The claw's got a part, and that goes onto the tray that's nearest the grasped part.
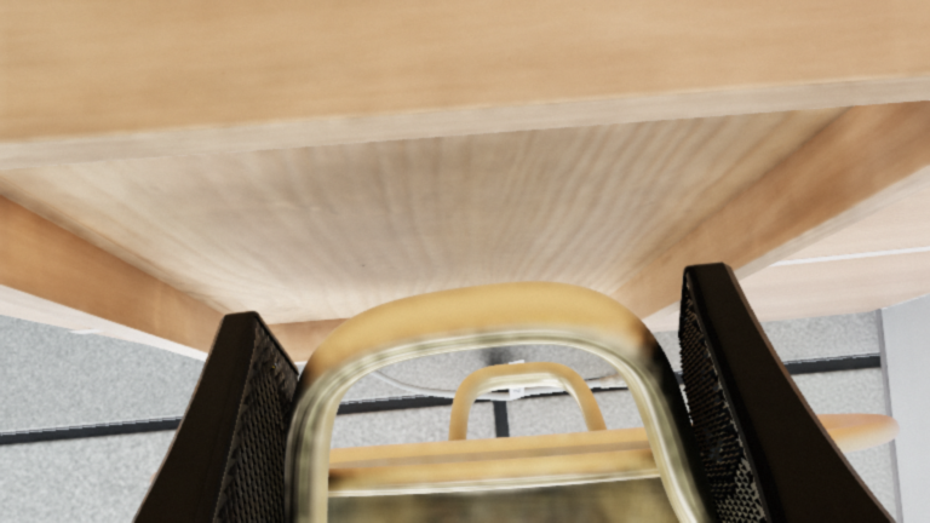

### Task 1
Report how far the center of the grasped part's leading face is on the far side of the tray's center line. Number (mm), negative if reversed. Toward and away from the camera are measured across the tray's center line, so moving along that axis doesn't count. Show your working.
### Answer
Leading end at (506, 341), tray at (430, 305)
Gap along the axis ≈ 10.0 mm
Pushed straight on, it lands at (502, 302)
Its miss has a component of 3.1 px to the far side
Scale that way ≈ 0.57 px/mm
Offset = 3.1 / 0.57 = 5.4 mm
=> 5.4
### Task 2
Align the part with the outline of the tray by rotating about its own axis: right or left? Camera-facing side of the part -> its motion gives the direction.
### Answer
right
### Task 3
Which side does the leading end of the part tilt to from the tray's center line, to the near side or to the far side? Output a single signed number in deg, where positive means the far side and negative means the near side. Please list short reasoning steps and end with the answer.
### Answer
If it were straight, the part would be seen about 85° from end-on
It's seen about 85° from end-on
Its rear end leans 85 - 85 = 0°
=> 0
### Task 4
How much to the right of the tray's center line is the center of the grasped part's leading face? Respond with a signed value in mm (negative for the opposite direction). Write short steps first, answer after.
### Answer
Leading end at (506, 341), tray at (430, 305)
Gap along the axis ≈ 10.0 mm
Pushed straight on, it lands at (502, 302)
Its miss has a component of 71.4 px right
Scale that way ≈ 4.0 px/mm
Offset = 71.4 / 4.0 = 17.8 mm
=> 17.8
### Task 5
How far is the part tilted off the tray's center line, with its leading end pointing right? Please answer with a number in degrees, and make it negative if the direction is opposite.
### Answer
1
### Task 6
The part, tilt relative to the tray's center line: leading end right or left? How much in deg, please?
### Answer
1 degree right
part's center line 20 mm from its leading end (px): (513, 422)
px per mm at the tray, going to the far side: 0.6
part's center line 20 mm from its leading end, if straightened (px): (513, 422)
